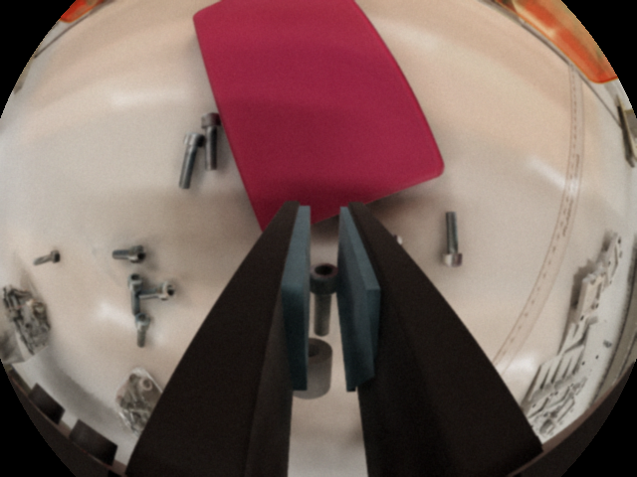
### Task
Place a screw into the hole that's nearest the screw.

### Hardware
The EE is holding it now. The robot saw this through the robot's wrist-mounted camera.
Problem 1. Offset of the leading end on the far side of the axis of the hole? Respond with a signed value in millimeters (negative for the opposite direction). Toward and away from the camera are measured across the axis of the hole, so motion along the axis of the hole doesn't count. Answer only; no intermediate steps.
7.9
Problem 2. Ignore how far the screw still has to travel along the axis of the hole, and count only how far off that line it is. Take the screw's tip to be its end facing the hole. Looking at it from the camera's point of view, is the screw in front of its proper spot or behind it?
behind
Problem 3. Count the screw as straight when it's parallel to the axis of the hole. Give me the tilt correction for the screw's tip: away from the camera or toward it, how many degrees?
Toward the camera, 15.9°
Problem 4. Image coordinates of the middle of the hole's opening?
(307, 349)
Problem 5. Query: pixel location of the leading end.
(321, 331)
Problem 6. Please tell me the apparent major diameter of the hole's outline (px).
25
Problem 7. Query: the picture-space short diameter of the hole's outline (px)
14
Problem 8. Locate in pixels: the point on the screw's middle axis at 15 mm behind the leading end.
(322, 299)
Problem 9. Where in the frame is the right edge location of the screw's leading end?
(329, 331)
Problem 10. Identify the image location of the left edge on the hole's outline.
(295, 349)
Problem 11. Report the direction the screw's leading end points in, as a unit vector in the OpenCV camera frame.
[-0.02, 0.92, 0.40]
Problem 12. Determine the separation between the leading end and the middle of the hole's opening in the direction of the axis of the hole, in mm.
2.6
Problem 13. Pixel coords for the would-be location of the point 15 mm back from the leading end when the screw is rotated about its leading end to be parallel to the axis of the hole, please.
(322, 293)
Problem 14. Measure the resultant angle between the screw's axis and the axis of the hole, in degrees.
15.9
